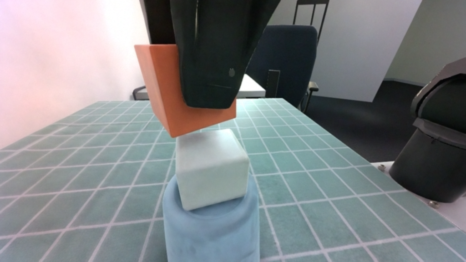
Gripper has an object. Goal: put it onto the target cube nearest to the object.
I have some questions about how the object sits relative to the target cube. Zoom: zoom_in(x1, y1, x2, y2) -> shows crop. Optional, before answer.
zoom_in(120, 50, 280, 210)
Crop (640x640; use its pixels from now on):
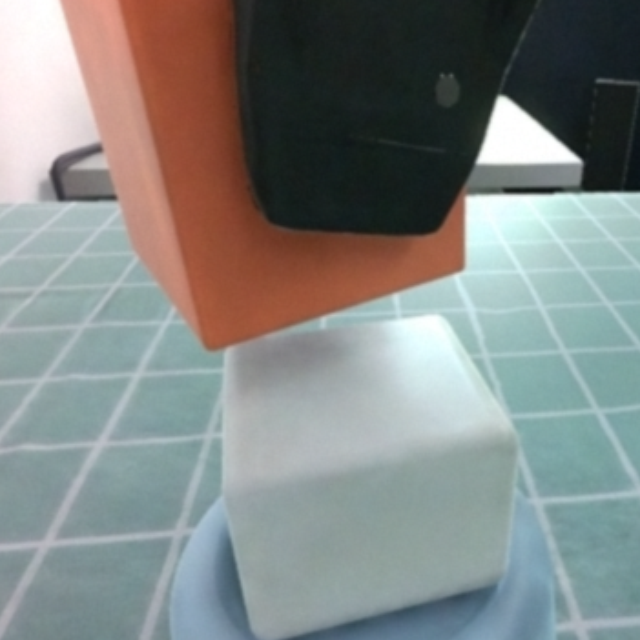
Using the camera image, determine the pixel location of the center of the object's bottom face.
(294, 262)
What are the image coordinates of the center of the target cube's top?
(358, 379)
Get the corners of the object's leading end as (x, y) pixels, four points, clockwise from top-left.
(132, 252), (346, 204), (467, 272), (207, 356)
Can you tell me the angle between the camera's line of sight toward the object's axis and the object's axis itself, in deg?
67°
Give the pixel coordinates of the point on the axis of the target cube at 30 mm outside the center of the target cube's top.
(344, 149)
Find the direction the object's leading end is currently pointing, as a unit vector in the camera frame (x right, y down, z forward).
[0.00, 0.87, 0.50]
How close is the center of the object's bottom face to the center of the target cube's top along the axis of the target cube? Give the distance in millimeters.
11 mm
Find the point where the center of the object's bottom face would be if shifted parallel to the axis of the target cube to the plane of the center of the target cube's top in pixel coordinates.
(301, 328)
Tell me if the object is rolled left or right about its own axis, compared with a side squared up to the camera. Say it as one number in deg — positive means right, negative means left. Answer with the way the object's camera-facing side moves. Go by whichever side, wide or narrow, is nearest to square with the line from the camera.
21
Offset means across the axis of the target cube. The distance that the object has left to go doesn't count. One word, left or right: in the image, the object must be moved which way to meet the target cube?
right
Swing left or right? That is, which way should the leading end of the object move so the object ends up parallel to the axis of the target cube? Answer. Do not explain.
Left
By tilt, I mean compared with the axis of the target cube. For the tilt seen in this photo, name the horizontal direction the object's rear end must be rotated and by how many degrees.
Right, 2°
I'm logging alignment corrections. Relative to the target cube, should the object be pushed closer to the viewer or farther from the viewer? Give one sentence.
It should be pushed closer to the viewer.
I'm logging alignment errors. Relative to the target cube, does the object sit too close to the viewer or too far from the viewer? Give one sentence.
It sits too far from the viewer.
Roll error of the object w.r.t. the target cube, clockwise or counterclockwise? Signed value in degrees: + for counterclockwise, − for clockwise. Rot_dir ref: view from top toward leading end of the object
19
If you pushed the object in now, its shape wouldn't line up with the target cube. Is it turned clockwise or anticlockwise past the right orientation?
It's turned anticlockwise past it.
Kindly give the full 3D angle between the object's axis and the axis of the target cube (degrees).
2°
